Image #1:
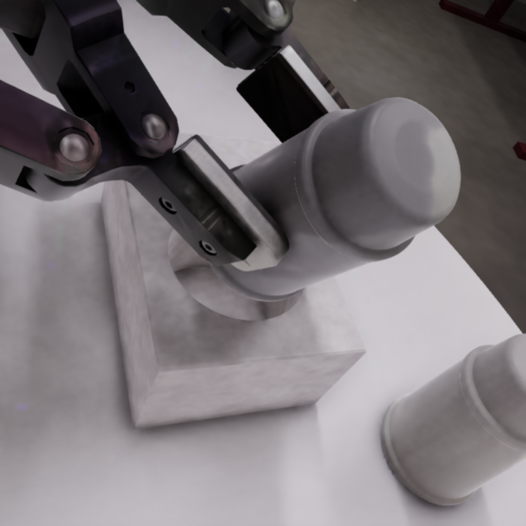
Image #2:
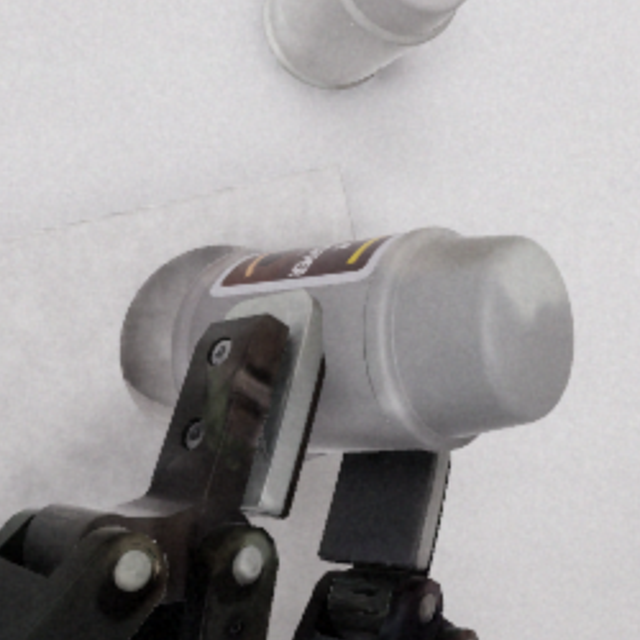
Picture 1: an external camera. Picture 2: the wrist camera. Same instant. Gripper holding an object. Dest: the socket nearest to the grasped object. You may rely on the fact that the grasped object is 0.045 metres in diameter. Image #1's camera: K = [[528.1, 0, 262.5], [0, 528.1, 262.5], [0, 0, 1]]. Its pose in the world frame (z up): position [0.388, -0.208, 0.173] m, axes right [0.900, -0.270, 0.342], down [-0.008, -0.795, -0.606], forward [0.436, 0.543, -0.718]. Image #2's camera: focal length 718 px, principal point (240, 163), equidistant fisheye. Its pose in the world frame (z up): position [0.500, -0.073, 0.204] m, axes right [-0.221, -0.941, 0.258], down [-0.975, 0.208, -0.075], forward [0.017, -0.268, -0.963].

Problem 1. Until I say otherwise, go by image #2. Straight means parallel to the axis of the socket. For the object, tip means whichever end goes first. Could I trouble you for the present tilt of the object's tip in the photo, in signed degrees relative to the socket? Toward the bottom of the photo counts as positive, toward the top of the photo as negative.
+9°
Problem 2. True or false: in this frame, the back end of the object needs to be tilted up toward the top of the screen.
False
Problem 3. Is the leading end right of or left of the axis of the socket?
right
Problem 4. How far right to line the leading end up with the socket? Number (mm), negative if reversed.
-3
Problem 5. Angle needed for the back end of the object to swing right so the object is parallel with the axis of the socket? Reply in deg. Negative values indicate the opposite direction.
-24
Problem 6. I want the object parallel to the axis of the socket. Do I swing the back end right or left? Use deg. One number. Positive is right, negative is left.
-24
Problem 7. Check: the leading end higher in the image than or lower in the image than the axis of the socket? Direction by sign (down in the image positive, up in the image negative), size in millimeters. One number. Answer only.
-2
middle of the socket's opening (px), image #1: (239, 259)
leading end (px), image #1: (261, 233)
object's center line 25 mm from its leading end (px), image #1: (304, 211)
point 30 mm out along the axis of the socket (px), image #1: (269, 199)
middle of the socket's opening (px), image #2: (223, 348)
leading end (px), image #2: (254, 353)
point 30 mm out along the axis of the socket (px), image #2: (259, 374)
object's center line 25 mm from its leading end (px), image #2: (339, 350)
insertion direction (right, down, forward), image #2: [-0.26, 0.08, 0.96]
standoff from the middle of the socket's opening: 18 mm
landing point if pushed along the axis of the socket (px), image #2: (234, 340)
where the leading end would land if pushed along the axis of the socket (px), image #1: (244, 265)
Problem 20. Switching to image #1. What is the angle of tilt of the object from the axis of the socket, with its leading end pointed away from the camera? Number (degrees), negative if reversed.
20
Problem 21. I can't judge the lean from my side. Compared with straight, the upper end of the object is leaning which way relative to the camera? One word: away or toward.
toward
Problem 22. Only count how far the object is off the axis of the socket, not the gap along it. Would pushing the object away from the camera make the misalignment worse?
No
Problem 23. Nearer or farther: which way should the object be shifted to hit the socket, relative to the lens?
Farther
